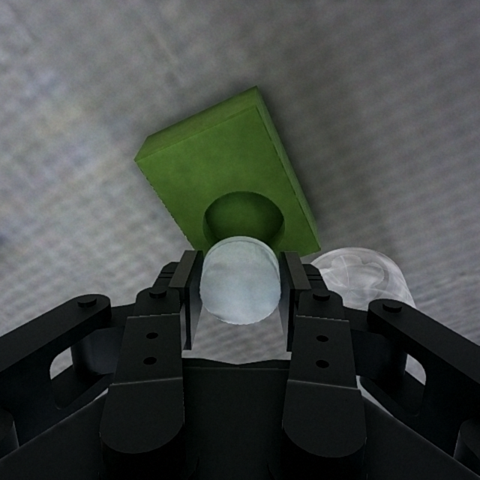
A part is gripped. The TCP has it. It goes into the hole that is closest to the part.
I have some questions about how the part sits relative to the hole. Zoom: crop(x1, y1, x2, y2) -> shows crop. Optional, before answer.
crop(160, 130, 360, 330)
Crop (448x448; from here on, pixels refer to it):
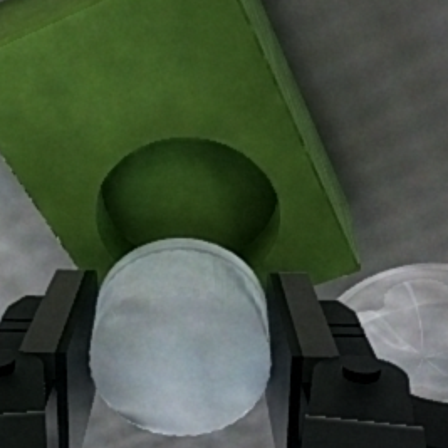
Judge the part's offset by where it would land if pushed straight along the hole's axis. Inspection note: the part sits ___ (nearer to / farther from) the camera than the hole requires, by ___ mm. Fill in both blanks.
Farther from, 6.0 mm
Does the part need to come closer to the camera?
Yes.
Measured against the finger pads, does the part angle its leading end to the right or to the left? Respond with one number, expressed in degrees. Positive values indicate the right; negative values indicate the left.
0.8
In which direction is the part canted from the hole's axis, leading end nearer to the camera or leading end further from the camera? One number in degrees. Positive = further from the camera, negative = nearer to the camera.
8.2
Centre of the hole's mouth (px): (187, 219)
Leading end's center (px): (181, 314)
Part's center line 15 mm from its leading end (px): (178, 363)
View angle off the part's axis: 32.8°
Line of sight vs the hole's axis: 34.9°
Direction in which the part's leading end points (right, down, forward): [0.03, -0.48, 0.88]
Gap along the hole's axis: 21.0 mm
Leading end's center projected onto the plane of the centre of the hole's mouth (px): (186, 244)
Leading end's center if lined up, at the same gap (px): (182, 288)
